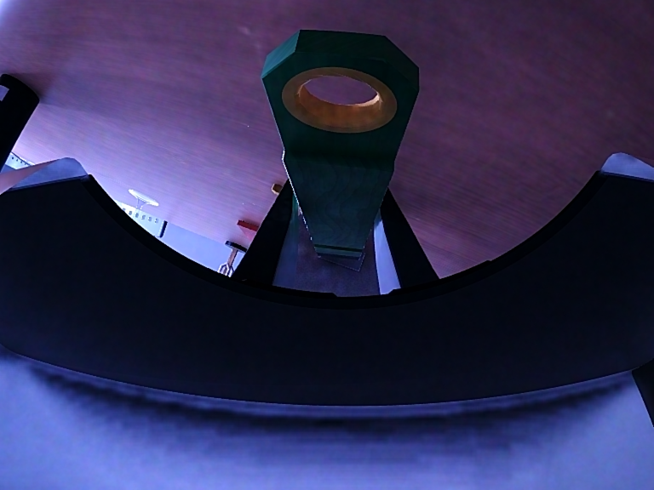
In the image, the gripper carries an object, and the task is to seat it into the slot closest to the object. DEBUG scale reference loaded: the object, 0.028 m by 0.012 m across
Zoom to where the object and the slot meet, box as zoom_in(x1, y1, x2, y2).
zoom_in(280, 210, 390, 320)
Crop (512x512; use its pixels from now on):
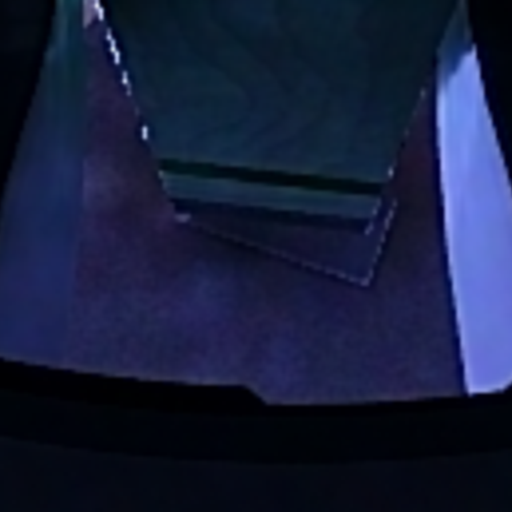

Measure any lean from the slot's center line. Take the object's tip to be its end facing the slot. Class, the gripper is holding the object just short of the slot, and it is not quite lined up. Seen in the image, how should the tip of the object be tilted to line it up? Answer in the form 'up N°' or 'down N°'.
down 3°

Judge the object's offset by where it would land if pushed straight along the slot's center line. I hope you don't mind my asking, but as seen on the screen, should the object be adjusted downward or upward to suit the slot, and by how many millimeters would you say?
Downward, 4 mm

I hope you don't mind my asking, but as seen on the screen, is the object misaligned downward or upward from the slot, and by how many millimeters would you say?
Upward, 4 mm

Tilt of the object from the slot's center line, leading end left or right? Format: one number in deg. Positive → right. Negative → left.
0

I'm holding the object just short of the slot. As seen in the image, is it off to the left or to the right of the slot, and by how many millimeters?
To the left, 2 mm

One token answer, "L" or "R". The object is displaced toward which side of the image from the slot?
L

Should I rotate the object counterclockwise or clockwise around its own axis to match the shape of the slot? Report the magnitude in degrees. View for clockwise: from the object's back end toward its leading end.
clockwise, 13°

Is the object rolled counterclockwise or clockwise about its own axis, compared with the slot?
counterclockwise

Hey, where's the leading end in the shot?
(274, 182)

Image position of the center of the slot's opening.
(286, 209)

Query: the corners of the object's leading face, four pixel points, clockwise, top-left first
(182, 130), (376, 152), (367, 234), (172, 212)

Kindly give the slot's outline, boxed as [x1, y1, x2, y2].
[174, 134, 397, 286]

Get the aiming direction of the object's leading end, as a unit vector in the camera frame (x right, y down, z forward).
[0.03, 0.19, 0.98]

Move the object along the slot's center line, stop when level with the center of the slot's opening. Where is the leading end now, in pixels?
(274, 184)
